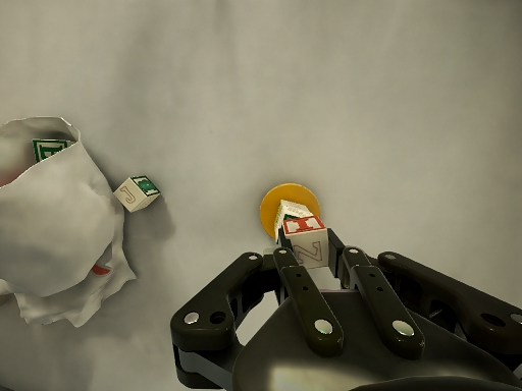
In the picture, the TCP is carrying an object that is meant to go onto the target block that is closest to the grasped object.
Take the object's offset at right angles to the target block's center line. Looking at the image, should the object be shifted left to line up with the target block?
Yes
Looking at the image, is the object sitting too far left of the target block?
No
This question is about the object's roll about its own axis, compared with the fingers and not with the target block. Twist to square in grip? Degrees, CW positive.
+9°
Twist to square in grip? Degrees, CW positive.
+9°
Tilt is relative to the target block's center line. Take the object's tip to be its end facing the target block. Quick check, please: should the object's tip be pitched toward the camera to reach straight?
No
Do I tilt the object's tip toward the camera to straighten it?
No.
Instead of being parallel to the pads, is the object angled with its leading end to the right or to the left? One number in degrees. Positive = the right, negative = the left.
0
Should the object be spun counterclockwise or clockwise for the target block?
Clockwise
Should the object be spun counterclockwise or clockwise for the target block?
Clockwise
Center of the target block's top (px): [296, 233]
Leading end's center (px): [301, 233]
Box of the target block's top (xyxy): [275, 212, 318, 253]
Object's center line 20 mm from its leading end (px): [306, 244]
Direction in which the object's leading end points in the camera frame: [0.03, -0.23, 0.97]
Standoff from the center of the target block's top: 1 mm
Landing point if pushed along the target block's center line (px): [301, 233]
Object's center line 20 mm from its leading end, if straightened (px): [305, 243]
